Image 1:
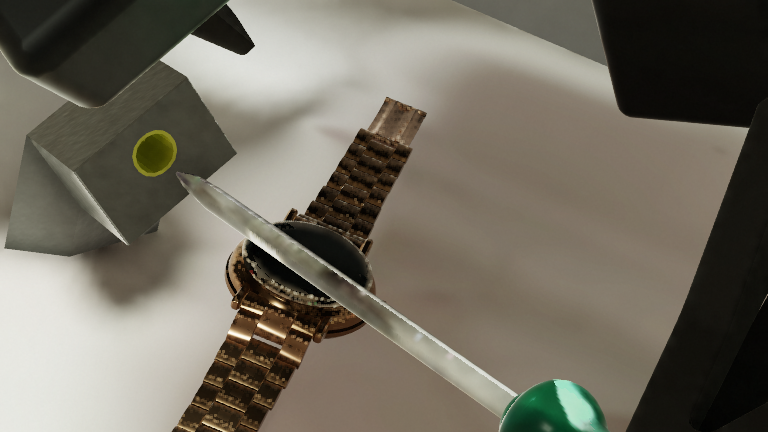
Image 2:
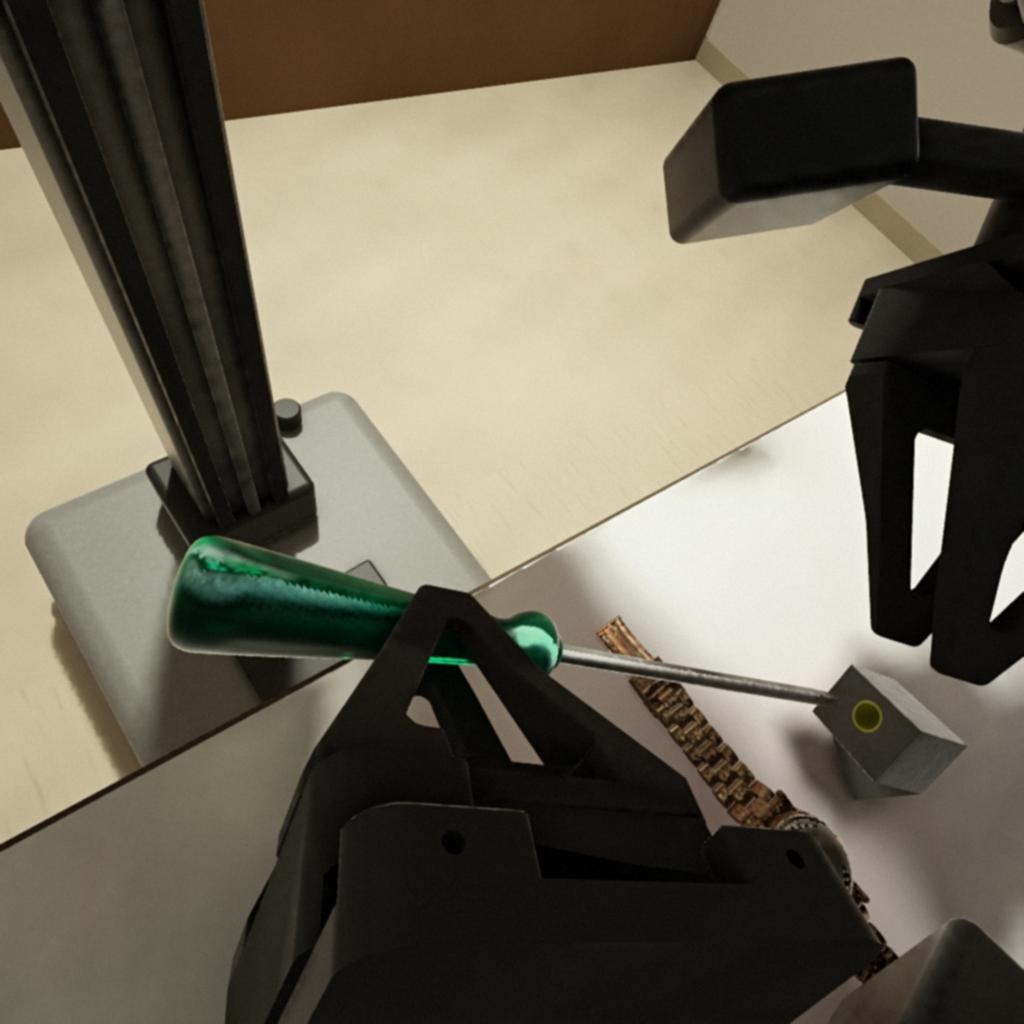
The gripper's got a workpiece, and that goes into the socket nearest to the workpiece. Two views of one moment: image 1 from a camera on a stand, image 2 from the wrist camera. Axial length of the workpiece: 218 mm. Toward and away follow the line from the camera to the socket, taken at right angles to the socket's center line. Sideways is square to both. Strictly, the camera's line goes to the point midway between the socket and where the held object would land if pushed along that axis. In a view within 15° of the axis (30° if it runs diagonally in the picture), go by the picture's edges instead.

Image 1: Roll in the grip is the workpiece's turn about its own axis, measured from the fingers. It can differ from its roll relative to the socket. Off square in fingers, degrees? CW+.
-12°

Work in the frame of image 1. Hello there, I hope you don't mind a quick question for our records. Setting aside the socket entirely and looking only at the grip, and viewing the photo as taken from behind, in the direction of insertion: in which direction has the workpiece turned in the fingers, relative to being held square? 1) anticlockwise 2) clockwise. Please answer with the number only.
1

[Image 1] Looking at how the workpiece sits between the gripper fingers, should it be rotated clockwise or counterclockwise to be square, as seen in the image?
Clockwise

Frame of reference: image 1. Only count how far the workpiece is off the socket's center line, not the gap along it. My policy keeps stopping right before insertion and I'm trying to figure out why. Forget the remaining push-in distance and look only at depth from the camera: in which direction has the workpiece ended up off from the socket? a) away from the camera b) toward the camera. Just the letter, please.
b

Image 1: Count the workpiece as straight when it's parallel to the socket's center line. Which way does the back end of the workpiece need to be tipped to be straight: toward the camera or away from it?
The back end needs to be tipped toward the camera.
